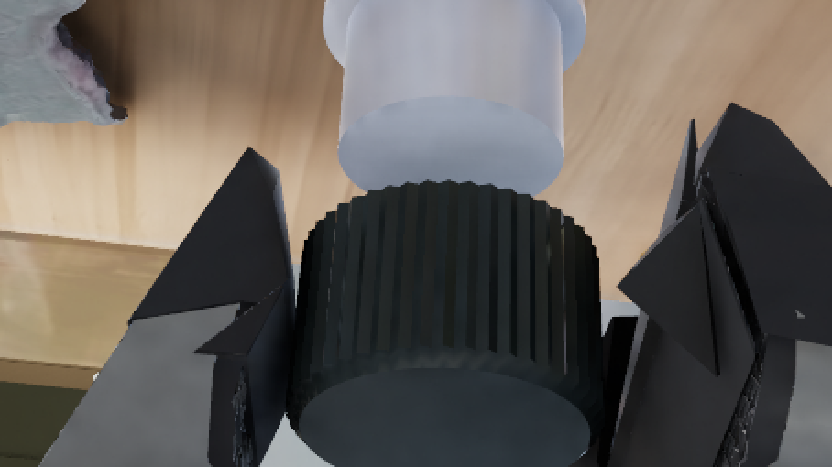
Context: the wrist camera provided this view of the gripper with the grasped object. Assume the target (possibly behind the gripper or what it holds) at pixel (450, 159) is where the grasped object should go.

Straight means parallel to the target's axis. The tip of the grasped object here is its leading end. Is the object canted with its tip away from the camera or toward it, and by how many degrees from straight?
Tip away from the camera, 4°
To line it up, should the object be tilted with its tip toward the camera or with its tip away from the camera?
Tilt it 4° with its tip toward the camera.
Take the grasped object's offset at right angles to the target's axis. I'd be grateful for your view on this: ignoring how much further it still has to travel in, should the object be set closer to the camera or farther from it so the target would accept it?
farther
